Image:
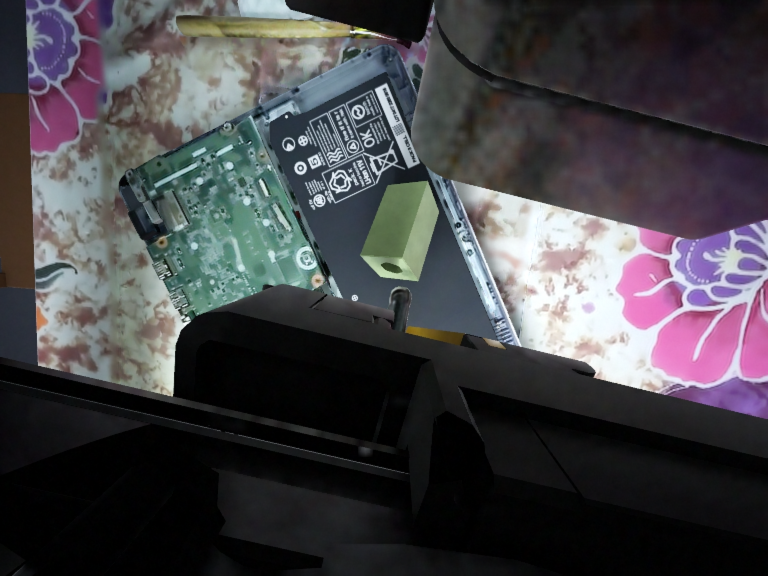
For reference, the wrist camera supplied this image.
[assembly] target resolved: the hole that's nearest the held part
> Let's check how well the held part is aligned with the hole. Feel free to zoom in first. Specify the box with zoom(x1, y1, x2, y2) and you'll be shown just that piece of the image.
zoom(370, 230, 490, 350)
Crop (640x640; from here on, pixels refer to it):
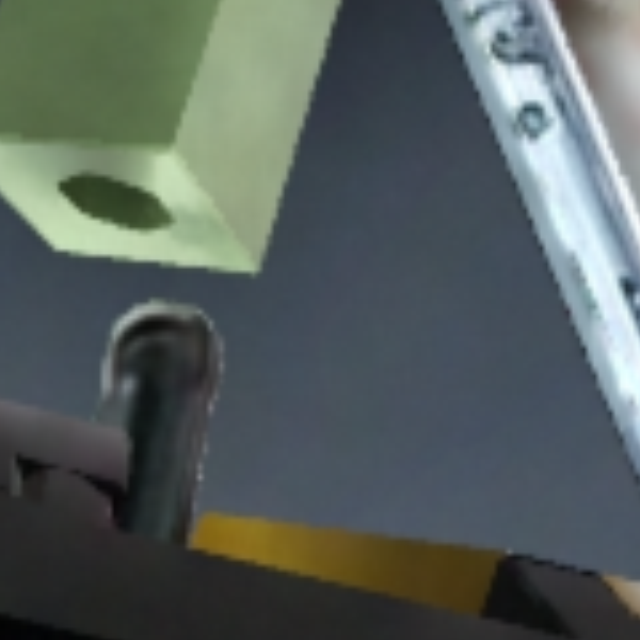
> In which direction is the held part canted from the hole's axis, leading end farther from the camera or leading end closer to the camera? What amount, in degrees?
farther, 6°
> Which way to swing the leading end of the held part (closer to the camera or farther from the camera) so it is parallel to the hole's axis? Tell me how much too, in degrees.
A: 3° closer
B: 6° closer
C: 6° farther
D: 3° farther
B
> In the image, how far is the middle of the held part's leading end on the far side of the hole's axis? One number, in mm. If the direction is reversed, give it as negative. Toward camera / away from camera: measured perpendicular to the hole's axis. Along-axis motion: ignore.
-2.4
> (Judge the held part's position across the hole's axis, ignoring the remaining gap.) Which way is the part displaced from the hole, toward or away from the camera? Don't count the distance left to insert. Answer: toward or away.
toward
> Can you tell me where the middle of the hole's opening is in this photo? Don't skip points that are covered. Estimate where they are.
[116, 203]
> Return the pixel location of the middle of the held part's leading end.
[173, 315]
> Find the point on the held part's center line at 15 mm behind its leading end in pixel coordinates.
[141, 473]
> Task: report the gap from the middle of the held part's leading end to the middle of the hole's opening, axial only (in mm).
9.6 mm
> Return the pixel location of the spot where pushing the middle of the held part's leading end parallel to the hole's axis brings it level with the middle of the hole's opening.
[203, 221]
